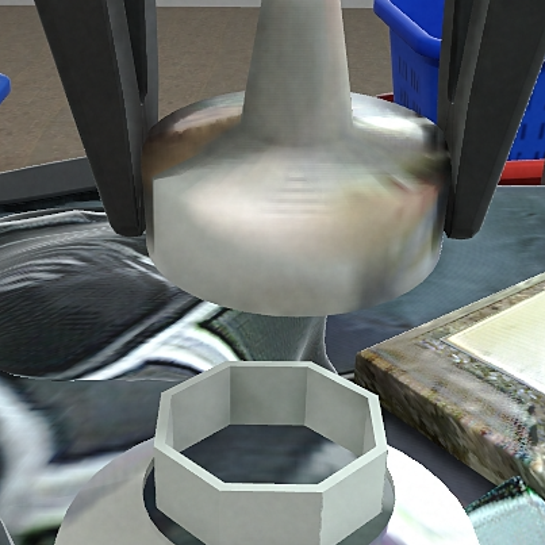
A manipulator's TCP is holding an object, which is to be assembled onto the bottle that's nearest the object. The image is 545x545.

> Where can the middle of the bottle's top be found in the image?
(269, 419)
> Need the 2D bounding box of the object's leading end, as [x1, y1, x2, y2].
[147, 175, 440, 322]
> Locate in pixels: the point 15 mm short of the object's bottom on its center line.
(296, 128)
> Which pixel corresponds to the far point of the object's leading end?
(293, 175)
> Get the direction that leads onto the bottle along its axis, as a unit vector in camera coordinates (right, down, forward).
[0.01, 0.84, 0.54]
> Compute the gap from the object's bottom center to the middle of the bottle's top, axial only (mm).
20.9
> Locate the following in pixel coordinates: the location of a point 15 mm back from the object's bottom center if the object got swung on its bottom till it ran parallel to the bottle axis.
(296, 124)
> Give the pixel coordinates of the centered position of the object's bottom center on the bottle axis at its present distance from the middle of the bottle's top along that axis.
(272, 274)
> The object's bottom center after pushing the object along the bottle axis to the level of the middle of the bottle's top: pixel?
(288, 379)
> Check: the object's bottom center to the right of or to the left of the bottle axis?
Right
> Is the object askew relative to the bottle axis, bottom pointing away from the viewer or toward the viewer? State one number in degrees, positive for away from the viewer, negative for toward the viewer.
+5.3
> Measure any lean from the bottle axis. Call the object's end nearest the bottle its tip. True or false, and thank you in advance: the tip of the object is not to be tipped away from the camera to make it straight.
True
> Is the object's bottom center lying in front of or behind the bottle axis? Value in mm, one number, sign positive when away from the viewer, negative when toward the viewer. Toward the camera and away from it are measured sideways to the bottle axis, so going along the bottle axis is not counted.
+9.9
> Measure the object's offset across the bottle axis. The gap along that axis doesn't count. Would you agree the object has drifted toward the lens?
No
